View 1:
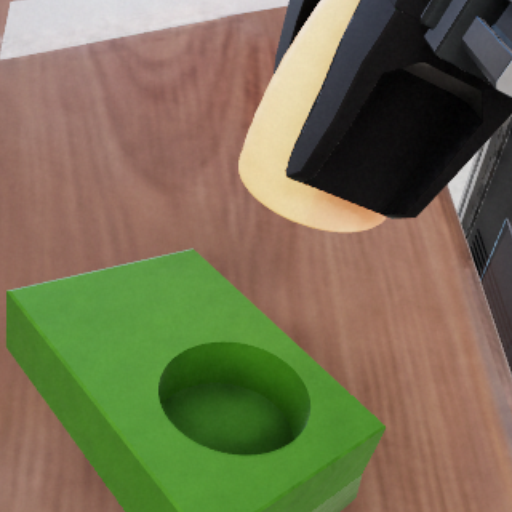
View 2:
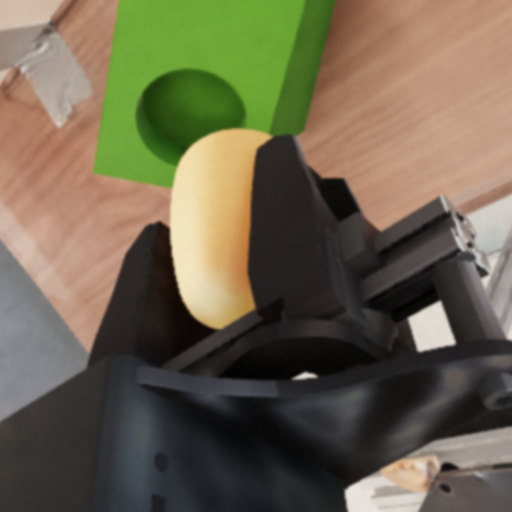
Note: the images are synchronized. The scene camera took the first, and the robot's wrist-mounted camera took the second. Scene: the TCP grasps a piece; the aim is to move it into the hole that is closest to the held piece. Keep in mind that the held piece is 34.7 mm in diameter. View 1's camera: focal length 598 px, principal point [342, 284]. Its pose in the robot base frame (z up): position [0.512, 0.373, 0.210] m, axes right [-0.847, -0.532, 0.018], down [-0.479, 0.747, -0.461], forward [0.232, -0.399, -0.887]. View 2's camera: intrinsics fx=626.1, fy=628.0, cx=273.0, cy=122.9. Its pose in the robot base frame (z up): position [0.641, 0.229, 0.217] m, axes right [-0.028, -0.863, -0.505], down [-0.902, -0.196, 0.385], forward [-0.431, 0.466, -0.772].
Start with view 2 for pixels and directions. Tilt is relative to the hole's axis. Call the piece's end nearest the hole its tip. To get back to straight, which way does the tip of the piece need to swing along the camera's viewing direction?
Away from the camera

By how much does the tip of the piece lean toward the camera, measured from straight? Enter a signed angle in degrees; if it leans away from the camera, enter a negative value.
3.9°

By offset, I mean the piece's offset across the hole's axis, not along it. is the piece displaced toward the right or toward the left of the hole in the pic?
toward the right

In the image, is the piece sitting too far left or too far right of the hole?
Right

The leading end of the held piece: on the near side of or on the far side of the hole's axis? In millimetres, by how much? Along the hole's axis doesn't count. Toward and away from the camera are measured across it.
6.6 mm to the near side
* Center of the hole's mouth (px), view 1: [237, 392]
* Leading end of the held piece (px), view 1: [316, 184]
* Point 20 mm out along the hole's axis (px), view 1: [256, 330]
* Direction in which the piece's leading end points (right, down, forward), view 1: [-0.30, 0.72, 0.62]
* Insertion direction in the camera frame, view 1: [-0.30, 0.79, 0.53]
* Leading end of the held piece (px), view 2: [243, 186]
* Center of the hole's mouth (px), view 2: [191, 120]
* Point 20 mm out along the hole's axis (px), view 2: [186, 148]
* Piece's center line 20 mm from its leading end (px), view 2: [234, 235]
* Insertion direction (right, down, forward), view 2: [-0.04, -0.43, 0.90]
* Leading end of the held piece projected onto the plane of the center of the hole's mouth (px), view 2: [243, 107]
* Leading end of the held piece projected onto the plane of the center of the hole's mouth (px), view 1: [263, 350]

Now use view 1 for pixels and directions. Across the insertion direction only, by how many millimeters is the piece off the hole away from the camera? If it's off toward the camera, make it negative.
+17.6 mm
